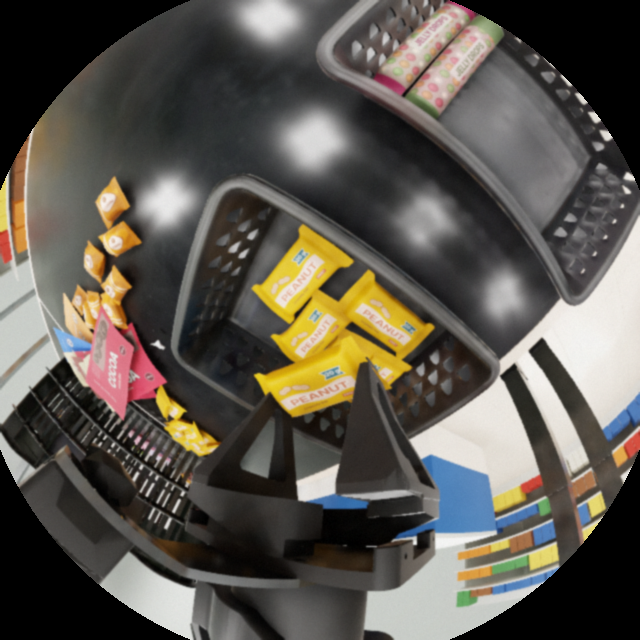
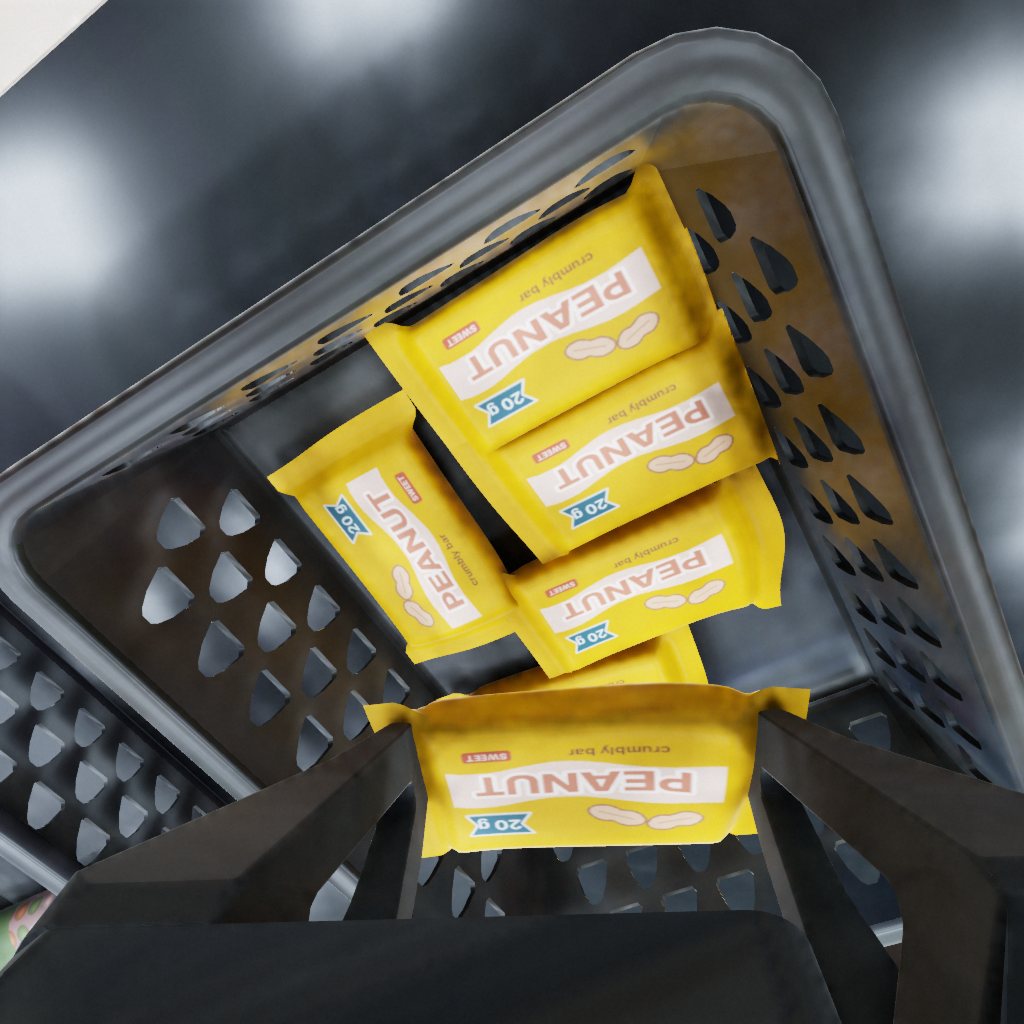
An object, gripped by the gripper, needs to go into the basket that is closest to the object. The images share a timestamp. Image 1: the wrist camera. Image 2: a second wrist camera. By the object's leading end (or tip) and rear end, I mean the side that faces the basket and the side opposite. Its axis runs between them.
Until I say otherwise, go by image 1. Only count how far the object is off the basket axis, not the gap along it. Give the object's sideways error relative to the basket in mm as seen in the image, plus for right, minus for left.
+1.9 mm
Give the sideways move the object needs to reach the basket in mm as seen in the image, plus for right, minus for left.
-1.9 mm
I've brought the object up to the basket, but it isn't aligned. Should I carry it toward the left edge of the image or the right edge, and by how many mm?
The left edge, 1.9 mm
